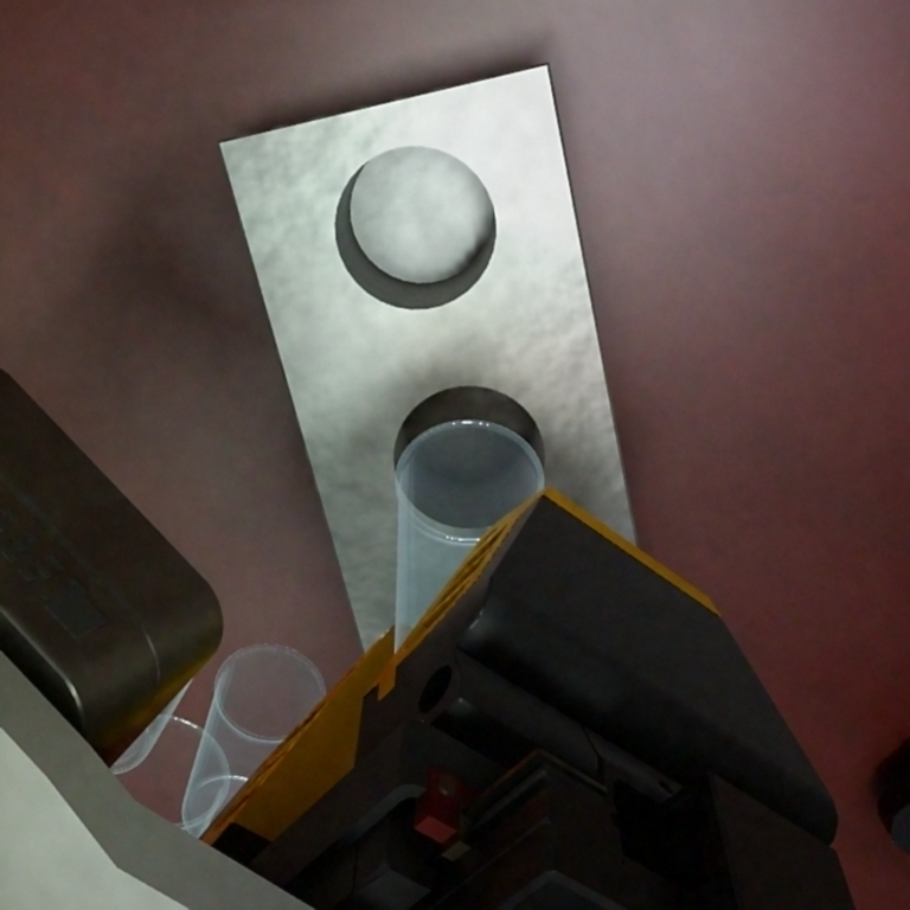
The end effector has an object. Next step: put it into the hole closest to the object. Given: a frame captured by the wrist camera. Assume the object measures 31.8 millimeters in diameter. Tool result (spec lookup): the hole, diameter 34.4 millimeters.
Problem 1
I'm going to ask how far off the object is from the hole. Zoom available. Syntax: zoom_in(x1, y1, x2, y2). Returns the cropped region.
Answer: zoom_in(280, 360, 570, 650)
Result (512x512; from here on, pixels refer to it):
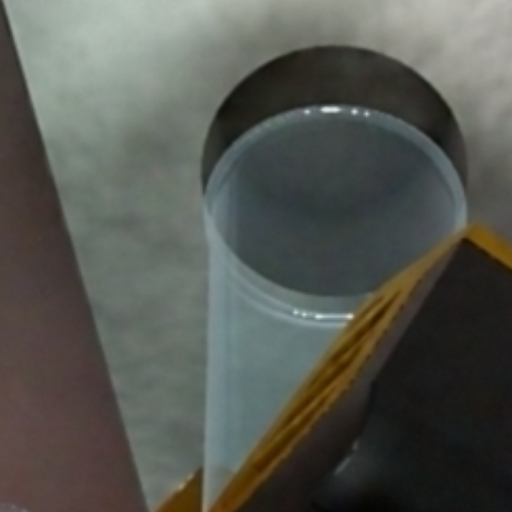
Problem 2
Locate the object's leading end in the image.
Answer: [334, 215]
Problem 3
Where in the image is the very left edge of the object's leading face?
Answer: [203, 214]
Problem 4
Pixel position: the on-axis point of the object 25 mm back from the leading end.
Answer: [330, 343]
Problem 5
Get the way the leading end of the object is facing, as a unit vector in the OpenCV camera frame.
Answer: [0.03, -0.55, 0.84]
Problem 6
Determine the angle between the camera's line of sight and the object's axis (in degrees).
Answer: 35°
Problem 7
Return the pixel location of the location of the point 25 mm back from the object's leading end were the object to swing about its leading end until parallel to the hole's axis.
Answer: [335, 295]
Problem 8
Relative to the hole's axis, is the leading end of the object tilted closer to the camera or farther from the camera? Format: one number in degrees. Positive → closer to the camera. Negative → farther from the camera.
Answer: +14
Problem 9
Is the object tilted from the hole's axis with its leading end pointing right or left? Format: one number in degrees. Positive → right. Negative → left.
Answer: +1
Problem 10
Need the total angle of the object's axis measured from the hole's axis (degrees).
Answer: 14°
